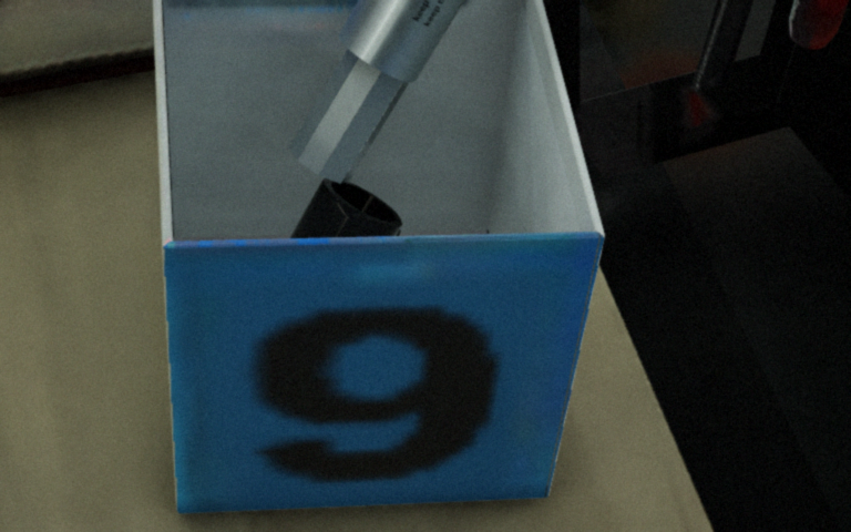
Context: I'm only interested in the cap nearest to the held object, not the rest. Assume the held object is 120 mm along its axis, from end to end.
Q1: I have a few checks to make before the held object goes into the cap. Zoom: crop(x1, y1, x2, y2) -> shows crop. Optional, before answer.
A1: crop(130, 0, 480, 350)
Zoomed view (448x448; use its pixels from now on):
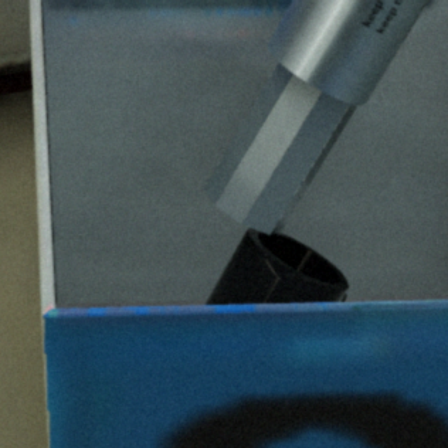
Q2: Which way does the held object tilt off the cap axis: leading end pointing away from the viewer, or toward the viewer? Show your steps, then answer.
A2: Leading end at (242, 209)
30 mm back along its center line: (324, 73)
If it were straight, that would be at (322, 70)
The difference has a component of 1.3 px toward the viewer
At about 1.01 px/mm, that's 1.3 / 1.01 = 1.3 mm
Its tail end leans asin(1.3 / 30) = 2° that way, so its leading end points away from the viewer
Answer: away
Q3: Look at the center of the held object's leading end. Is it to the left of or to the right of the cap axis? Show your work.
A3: Leading end at (242, 209), cap at (298, 257)
Gap along the axis ≈ 4.5 mm
Pushed straight in, it lands at (230, 230)
Its miss has a component of 72.6 px to the left
Scale that way ≈ 5.36 px/mm
Offset = 72.6 / 5.36 = 13.5 mm
Answer: left
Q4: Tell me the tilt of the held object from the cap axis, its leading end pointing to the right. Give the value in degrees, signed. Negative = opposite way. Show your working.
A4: Leading end at (242, 209)
30 mm back along its center line: (324, 73)
If it were straight, that would be at (322, 70)
The difference has a component of 3.1 px to the right
At about 5.55 px/mm, that's 3.1 / 5.55 = 0.6 mm
Its tail end leans asin(0.6 / 30) = 1° that way, so its leading end points to the left
Answer: -1
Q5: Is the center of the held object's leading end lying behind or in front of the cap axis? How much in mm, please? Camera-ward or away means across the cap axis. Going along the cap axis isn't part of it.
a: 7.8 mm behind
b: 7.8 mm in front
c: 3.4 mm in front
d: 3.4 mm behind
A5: b
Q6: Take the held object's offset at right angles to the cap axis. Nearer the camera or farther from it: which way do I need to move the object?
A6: Farther from it.
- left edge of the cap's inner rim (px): (257, 233)
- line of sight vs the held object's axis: 73°
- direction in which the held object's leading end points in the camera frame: [-0.51, 0.80, 0.31]
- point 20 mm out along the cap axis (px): (351, 168)
